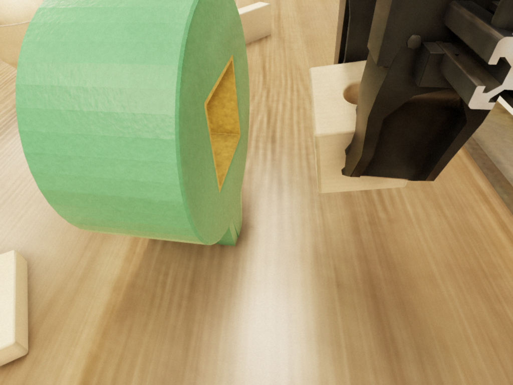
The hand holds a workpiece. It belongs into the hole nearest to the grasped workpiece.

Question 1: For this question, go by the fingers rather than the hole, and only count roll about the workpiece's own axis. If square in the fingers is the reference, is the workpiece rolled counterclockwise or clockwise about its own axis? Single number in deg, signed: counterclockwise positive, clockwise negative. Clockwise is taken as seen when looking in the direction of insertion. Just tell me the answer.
14
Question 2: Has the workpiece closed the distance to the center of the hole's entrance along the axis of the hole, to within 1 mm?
No
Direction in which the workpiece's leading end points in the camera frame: [-0.98, 0.08, 0.17]
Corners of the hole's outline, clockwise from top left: [232, 59], [239, 134], [219, 187], [206, 105]
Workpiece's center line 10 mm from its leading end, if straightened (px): [343, 134]
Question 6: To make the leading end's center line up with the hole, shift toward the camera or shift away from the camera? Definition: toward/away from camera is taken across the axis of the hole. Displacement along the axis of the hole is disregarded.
Toward
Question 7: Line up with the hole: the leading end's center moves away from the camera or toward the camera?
Toward
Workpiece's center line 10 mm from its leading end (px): [343, 129]
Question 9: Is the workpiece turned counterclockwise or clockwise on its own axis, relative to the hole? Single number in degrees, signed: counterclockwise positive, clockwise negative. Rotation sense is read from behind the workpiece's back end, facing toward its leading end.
13
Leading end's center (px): [313, 132]
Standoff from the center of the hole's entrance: 29.9 mm
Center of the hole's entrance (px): [226, 123]
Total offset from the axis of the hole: 2.8 mm
